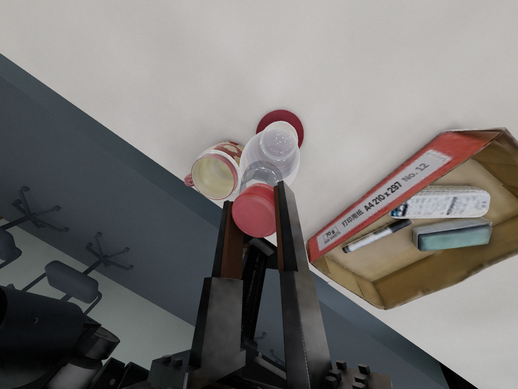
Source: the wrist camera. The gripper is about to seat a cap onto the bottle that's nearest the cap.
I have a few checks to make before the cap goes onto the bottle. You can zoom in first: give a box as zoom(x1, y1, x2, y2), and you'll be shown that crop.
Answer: zoom(230, 150, 340, 260)
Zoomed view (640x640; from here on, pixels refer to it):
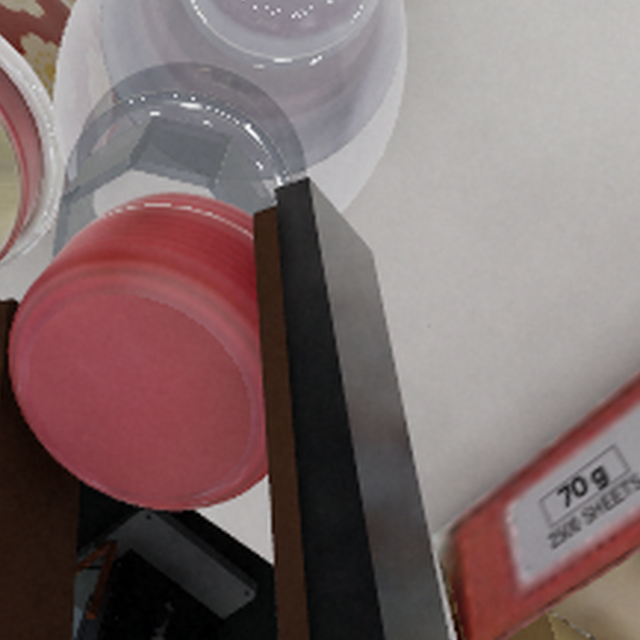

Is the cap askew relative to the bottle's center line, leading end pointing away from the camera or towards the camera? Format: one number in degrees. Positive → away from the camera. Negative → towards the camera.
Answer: 0

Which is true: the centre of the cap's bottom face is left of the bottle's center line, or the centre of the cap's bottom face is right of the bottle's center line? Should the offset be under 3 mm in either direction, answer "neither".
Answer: right

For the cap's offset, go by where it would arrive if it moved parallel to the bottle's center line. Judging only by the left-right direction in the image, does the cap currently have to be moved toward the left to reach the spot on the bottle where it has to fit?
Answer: Yes

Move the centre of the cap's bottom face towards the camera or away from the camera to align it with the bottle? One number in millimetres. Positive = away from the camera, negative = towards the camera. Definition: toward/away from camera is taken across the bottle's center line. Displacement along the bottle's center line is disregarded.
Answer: -2.1
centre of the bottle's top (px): (153, 261)
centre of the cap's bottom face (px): (189, 316)
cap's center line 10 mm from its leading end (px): (162, 359)
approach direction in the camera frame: [0.19, -0.47, 0.86]
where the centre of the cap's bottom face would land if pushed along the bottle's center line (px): (196, 293)
